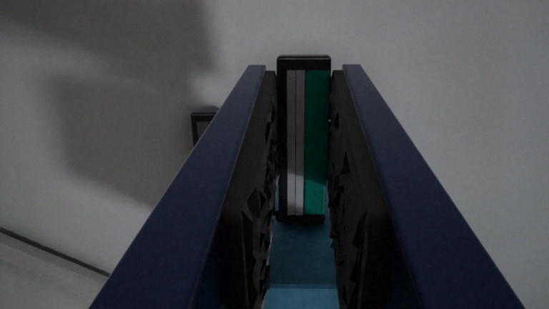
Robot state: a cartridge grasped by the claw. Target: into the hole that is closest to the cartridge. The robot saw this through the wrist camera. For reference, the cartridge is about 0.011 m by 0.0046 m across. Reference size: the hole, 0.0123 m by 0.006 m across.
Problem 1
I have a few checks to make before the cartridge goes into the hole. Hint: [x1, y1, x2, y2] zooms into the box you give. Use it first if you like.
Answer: [170, 0, 400, 230]
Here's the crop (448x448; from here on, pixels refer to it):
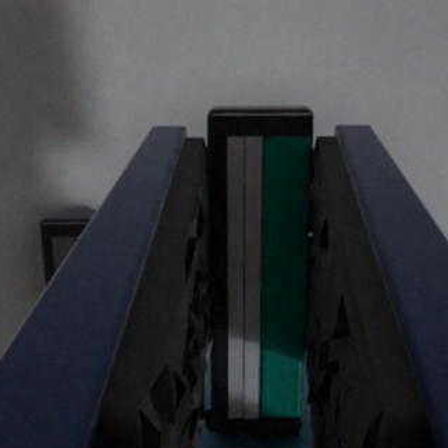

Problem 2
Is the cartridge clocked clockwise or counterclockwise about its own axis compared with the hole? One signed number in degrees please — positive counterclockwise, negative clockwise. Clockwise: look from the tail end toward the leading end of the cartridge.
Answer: -2

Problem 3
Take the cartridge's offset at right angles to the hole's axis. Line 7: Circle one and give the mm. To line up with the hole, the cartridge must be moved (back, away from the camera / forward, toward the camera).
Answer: Back, away from the camera, 2.3 mm

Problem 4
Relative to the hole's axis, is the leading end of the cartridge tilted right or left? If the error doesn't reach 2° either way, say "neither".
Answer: neither

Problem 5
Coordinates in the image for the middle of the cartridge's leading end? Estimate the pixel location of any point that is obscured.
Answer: (256, 427)

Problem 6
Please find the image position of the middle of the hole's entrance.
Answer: (253, 420)

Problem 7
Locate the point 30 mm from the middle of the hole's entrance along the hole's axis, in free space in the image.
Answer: (258, 183)

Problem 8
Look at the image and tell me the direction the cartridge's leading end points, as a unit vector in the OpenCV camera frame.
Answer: [0.02, 0.92, 0.38]

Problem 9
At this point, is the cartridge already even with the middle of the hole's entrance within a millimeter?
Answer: yes

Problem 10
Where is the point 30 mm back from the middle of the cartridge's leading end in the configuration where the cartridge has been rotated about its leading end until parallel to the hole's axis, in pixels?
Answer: (261, 185)

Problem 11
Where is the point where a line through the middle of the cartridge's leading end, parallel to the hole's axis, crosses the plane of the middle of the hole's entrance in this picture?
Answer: (256, 429)
